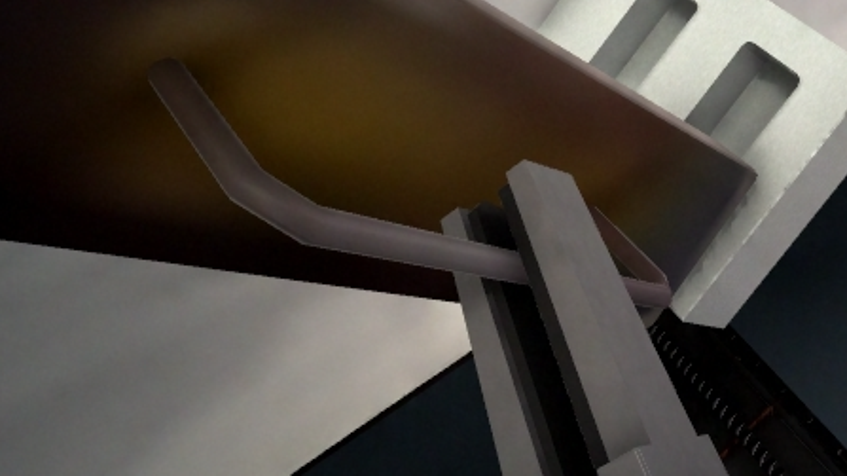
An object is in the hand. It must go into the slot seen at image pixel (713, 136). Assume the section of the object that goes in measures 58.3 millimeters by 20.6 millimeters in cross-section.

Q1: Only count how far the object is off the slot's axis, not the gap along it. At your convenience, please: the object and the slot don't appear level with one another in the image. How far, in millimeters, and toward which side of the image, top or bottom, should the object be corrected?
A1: Toward the top, 32 mm
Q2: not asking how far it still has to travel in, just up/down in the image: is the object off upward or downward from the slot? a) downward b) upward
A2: a
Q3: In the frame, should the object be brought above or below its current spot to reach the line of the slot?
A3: Above
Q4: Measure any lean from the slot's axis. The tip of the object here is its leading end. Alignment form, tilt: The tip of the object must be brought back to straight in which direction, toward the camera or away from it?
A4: The tip must be brought back 2° toward the camera.
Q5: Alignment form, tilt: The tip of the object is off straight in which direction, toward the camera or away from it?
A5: The tip is off straight by 2° away from the camera.
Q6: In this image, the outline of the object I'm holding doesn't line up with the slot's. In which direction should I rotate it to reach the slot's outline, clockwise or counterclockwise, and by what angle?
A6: Clockwise, 3°.
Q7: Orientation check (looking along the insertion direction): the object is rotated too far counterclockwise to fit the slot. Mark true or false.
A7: True
